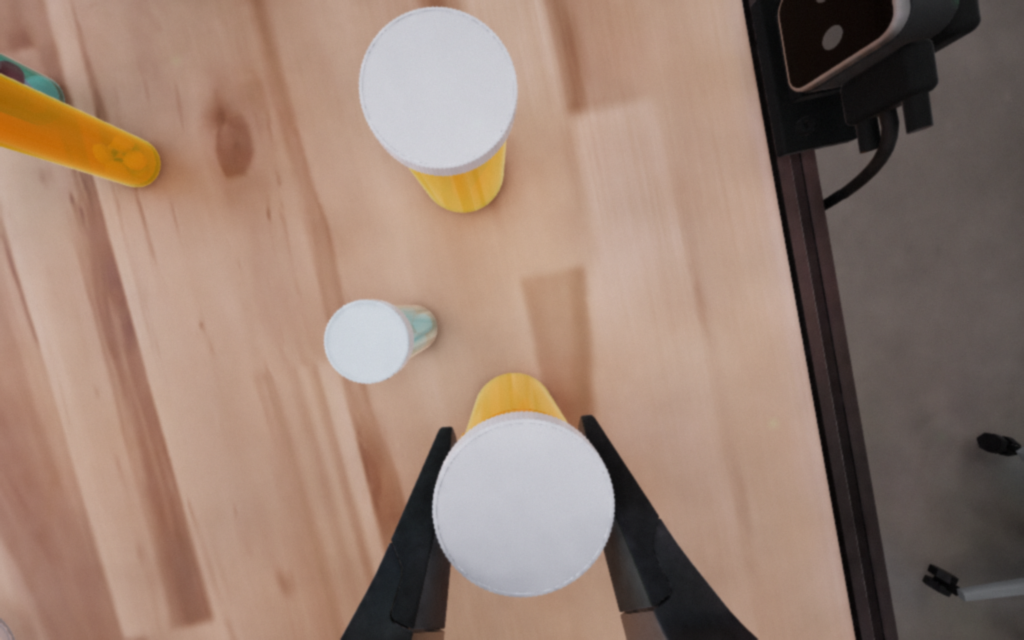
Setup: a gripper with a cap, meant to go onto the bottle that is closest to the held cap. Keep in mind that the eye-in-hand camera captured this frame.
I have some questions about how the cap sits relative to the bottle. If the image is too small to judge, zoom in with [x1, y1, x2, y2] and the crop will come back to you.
[400, 320, 720, 640]
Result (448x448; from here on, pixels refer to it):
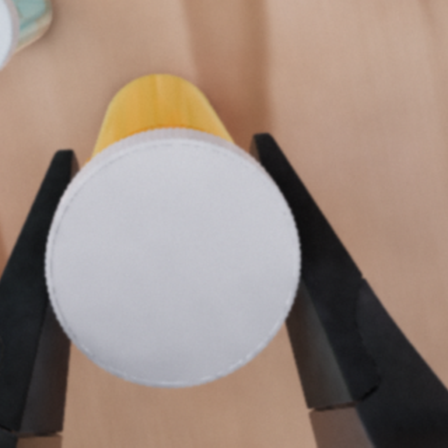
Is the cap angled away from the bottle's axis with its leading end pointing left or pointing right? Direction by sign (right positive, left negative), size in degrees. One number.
0
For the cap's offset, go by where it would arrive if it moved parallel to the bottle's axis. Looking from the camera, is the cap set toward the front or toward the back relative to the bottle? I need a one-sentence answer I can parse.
It is set toward the front.
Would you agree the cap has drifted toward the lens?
Yes
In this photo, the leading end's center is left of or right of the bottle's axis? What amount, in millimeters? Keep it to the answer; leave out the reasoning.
Left, 0.4 mm
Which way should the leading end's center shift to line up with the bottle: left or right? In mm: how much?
Right, 0.4 mm
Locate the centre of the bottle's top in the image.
(170, 217)
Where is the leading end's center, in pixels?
(171, 246)
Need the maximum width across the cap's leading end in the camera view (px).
243 px
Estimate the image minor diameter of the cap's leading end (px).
234 px
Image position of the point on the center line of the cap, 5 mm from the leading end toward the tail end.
(173, 261)
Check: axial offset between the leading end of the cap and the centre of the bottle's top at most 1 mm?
No
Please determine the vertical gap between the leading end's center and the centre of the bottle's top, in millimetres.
15.4 mm
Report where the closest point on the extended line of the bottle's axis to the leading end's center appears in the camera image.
(175, 255)
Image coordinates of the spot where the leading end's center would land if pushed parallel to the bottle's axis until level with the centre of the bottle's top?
(167, 209)
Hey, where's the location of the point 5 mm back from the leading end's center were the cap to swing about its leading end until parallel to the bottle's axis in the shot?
(173, 261)
